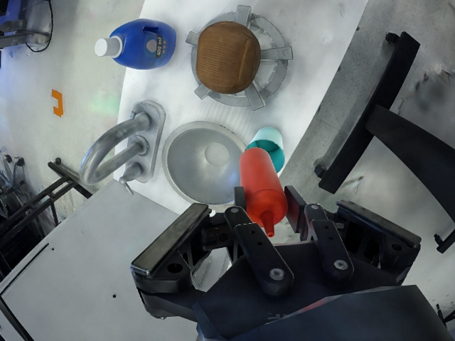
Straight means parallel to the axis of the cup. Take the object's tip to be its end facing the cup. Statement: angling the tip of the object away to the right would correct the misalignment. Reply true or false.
true
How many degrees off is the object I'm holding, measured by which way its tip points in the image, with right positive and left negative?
-13°
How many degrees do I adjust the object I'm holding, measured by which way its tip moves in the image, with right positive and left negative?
13°
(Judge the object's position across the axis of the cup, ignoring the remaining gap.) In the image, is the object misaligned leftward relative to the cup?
Yes
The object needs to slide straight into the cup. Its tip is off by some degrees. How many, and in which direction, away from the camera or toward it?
4 degrees, away from the camera.
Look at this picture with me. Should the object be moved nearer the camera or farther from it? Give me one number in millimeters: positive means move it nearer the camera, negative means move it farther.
-2.6 mm
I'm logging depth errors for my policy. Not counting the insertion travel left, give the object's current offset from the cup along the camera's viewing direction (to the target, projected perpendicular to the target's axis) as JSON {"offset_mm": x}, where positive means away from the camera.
{"offset_mm": -2.6}
